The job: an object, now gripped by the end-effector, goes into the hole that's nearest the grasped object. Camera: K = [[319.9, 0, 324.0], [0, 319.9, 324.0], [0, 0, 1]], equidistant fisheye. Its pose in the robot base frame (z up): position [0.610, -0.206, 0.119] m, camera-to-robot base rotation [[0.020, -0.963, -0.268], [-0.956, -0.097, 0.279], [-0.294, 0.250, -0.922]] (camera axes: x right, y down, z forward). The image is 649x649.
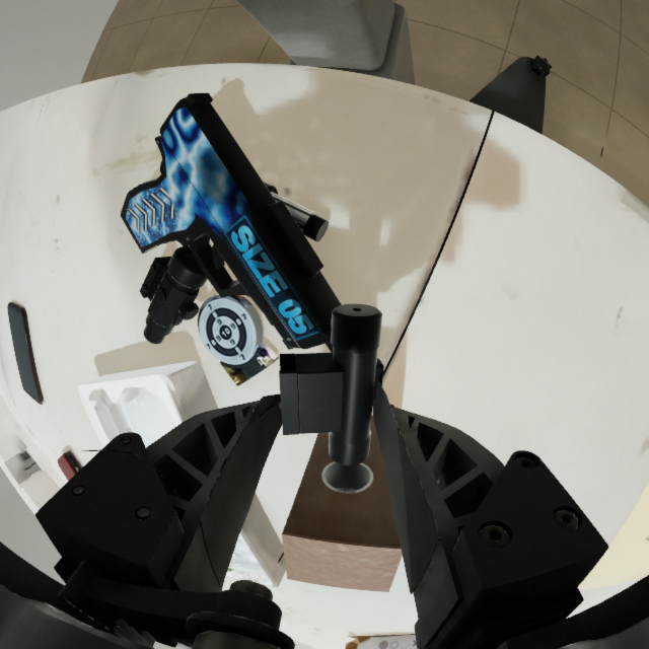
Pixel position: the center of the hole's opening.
[347, 475]

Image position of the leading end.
[348, 453]

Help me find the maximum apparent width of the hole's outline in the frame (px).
45 px

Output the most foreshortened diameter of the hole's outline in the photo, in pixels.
29 px

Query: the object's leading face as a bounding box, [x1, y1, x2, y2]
[328, 440, 368, 467]

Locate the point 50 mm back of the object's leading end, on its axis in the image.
[355, 347]

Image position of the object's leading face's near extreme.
[347, 467]

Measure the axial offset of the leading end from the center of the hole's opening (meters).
0.017 m

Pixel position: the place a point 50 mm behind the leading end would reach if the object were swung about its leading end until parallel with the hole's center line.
[355, 344]

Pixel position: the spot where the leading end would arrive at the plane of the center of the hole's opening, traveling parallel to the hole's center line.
[346, 481]

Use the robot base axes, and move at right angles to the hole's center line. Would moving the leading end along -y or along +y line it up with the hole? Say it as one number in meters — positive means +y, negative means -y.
0.000

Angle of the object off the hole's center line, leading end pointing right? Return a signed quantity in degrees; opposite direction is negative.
0

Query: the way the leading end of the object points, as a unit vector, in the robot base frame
[-1.00, 0.01, -0.07]

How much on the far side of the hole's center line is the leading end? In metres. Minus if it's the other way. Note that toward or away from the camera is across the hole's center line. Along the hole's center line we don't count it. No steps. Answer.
-0.004

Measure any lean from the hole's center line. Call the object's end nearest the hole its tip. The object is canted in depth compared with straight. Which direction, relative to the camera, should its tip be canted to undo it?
Toward the camera

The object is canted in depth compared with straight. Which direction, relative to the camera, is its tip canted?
Away from the camera

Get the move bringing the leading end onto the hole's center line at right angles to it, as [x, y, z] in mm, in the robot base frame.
[0.0, 0.5, -4.3]
